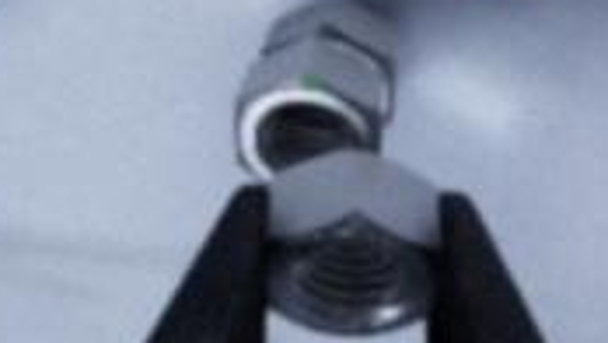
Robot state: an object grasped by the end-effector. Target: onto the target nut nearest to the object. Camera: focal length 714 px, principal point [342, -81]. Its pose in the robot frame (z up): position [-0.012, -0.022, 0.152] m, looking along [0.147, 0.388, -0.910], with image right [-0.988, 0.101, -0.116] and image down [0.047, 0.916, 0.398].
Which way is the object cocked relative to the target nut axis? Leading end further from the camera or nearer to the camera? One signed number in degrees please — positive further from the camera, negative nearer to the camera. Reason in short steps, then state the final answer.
Leading end at [351, 207]
10 mm back along its center line: [350, 273]
If it were straight, that would be at [343, 266]
The difference has a component of 5.7 px further from the camera
At about 5.5 px/mm, that's 5.7 / 5.5 = 1.0 mm
Its back end leans asin(1.0 / 10) = 6° that way, so its leading end points nearer to the camera
Answer: -6
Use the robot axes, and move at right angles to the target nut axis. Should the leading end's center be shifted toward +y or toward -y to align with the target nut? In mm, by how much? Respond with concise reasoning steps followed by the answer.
Move to the right ≈ -8.6 mm, along [-0.97, 0.25, 0.00]
Move further from the camera ≈ 1.6 mm, along [0.25, 0.97, 0.00]
y: -8.6 × 0.25 + 1.6 × 0.97 = -0.6 mm
Answer: -y, 0.6 mm
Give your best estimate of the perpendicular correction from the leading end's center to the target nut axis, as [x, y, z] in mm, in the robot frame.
[8.8, -0.6, 0.0]
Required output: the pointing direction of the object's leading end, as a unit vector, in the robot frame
[0.07, -0.13, -0.99]
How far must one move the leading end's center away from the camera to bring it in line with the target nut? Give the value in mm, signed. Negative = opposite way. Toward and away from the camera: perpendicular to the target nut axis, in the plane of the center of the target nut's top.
1.6
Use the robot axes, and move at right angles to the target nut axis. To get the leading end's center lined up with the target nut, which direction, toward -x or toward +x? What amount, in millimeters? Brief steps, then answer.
Move to the right ≈ -8.6 mm, along [-0.97, 0.25, 0.00]
Move further from the camera ≈ 1.6 mm, along [0.25, 0.97, 0.00]
x: -8.6 × -0.97 + 1.6 × 0.25 = 8.7 mm
Answer: +x, 8.7 mm
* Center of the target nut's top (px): [305, 144]
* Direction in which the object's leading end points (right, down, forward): [0.03, -0.51, 0.86]
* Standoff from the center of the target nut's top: 12.3 mm
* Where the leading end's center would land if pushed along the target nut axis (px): [359, 147]
